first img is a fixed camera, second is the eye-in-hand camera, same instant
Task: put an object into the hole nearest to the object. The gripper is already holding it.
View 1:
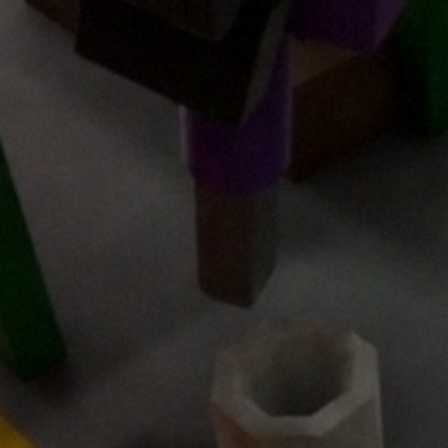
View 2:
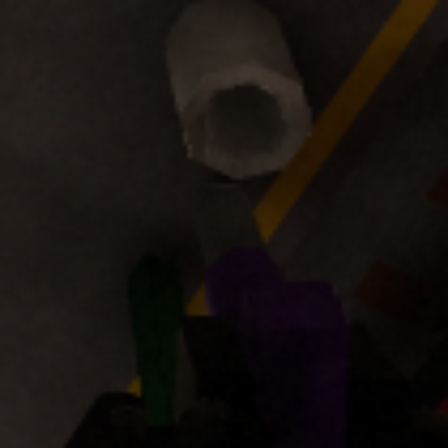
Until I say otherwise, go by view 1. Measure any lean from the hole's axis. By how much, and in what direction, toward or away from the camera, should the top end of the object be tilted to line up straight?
4° away from the camera
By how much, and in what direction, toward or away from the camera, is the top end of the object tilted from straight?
4° toward the camera
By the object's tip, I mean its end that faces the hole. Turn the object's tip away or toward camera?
toward
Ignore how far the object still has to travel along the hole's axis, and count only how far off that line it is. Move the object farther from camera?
No
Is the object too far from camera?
Yes
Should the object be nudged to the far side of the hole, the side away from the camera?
No
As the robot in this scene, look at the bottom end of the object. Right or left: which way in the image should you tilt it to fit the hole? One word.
right
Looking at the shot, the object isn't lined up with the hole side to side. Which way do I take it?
Right
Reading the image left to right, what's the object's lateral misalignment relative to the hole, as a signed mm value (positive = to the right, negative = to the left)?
-5.9 mm
